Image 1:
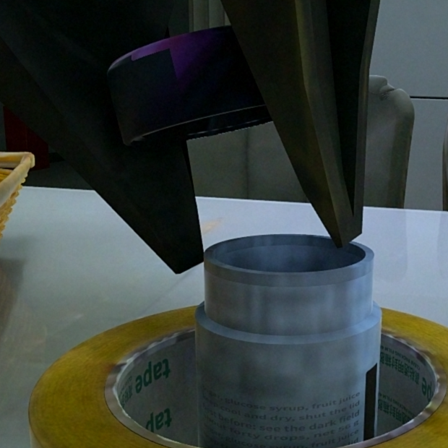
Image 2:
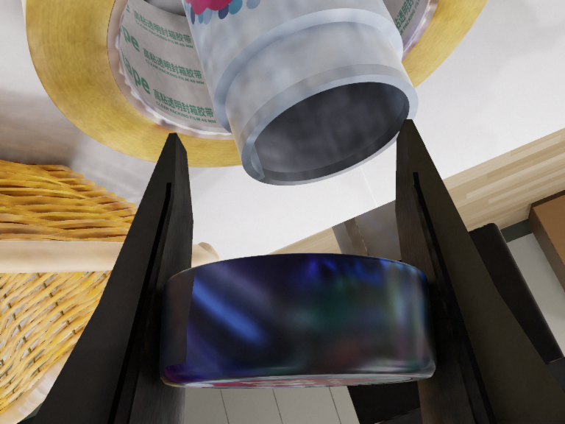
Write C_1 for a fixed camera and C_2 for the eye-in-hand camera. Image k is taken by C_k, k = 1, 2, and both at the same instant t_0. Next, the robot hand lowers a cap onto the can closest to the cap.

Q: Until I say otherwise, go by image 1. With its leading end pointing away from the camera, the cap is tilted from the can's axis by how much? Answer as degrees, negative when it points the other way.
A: -8
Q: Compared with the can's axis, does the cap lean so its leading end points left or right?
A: right
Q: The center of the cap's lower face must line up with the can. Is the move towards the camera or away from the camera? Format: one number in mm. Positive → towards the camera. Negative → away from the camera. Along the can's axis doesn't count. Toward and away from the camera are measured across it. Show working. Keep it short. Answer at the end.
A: Image 1: leading end at (229, 123), can at (290, 251)
Image 2: leading end at (294, 288), can at (330, 137)
Let g be the gap along the axis, d the offset away from image 1's camera, and s the offset to the right in image 1
s ≈ -14.1 mm
In image 1 it looks 30.7 mm out along the axis: 0.97 g + 0.24 d + 0.01 s = 30.7
In image 2 it looks 23.9 mm out along the axis: 0.88 g - 0.44 d - 0.19 s = 23.9
Solving: g = 29.3 mm, d = 10.3 mm
So: +10.3
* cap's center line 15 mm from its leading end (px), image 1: (214, 60)
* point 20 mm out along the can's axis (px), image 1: (290, 167)
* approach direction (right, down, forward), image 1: [-0.03, 0.98, 0.21]
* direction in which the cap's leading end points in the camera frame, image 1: [0.23, 0.97, 0.10]
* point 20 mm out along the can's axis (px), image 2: (363, 219)
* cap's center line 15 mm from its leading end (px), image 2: (297, 369)
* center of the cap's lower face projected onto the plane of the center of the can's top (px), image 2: (253, 160)
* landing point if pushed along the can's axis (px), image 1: (231, 242)
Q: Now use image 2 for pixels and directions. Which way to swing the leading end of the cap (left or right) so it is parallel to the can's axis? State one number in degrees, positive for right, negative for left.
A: -16
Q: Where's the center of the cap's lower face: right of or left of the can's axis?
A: left
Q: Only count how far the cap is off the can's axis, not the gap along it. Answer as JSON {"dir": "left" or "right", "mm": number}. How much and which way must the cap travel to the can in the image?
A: {"dir": "right", "mm": 17.3}
